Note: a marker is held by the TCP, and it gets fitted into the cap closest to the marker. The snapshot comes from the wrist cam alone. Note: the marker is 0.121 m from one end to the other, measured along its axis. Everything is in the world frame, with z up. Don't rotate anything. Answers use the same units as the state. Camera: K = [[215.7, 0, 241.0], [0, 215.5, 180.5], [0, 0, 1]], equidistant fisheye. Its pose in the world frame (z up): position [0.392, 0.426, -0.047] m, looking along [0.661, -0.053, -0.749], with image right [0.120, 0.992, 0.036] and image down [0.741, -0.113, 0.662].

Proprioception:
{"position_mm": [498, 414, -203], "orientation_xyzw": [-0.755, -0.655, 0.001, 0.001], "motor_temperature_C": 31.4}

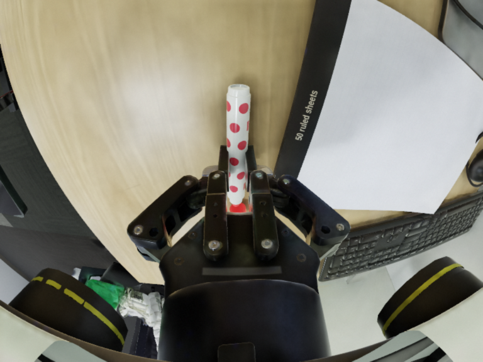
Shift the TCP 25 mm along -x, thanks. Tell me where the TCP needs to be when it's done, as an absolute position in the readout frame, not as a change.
[473, 414, -203]
